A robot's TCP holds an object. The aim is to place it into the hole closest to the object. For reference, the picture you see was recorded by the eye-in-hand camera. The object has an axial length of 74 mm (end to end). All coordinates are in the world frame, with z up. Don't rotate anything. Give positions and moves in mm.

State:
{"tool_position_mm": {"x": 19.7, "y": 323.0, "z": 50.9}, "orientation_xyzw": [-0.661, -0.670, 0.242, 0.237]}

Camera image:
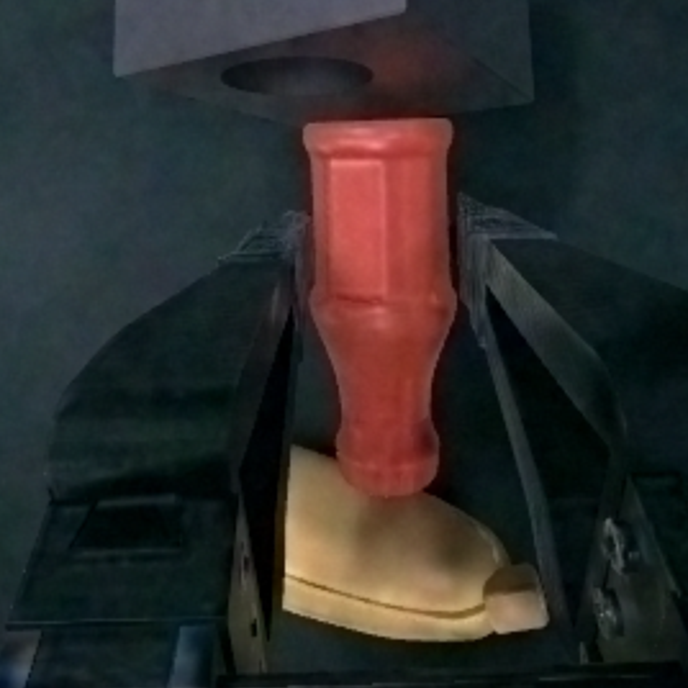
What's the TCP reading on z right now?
50.9 mm
